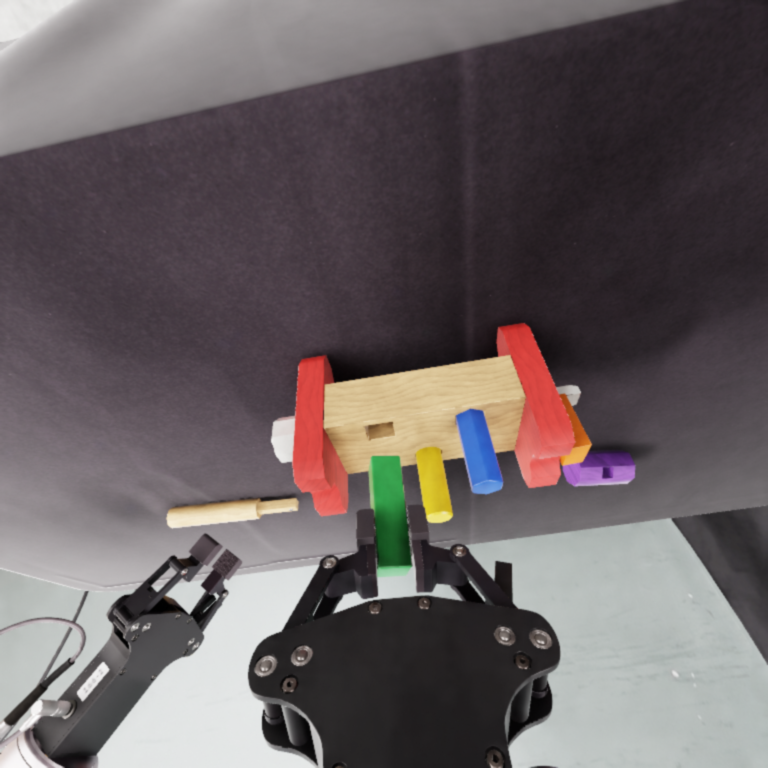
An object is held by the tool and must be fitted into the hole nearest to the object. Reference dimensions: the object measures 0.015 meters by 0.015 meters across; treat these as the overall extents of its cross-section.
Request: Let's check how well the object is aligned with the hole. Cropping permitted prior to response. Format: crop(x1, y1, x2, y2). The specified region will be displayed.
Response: crop(280, 380, 460, 560)
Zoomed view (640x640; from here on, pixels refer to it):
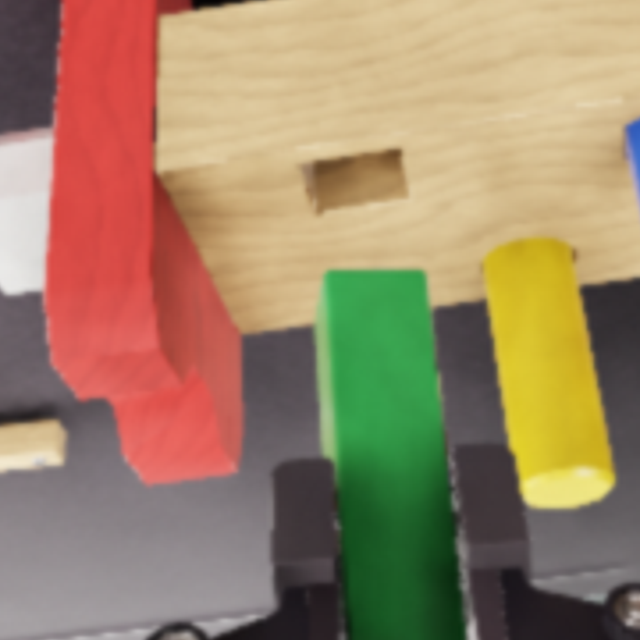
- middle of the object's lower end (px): (369, 290)
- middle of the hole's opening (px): (356, 183)
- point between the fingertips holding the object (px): (395, 511)
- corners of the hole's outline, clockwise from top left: (298, 164), (398, 149), (411, 200), (316, 214)
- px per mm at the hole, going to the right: 6.4
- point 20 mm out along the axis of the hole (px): (366, 298)
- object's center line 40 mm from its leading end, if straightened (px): (394, 569)
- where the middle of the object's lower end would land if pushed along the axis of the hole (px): (358, 174)
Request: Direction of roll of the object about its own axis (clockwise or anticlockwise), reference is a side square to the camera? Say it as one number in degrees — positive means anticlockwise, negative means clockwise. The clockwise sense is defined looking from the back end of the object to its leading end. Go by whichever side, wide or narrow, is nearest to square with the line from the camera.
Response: -9.7
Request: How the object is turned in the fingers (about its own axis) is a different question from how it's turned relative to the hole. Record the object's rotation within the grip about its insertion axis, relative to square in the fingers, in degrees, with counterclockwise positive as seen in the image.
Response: -8.6°
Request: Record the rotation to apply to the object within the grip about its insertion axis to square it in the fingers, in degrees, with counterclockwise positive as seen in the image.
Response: +8.6°
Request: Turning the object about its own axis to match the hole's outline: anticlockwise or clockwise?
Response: anticlockwise
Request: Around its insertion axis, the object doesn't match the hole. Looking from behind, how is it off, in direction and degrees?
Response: Clockwise by 16.0°
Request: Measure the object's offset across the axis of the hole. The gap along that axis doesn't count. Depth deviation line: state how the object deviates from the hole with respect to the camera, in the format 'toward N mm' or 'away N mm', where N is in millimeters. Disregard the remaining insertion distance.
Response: toward 2.4 mm
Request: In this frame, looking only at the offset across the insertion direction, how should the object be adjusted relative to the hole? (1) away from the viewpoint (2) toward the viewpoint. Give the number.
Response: 1
